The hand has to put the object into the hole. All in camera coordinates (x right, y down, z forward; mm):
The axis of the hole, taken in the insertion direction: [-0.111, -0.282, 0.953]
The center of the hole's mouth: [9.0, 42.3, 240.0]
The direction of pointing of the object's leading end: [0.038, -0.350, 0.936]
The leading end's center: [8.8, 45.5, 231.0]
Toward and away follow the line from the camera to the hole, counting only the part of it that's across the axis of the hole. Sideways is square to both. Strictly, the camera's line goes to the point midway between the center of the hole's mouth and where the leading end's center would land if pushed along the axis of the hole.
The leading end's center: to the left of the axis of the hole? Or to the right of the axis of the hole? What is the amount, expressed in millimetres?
1 mm left

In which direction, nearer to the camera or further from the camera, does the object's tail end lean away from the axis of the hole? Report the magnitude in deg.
1 deg further

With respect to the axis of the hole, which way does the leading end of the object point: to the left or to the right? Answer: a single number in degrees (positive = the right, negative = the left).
9
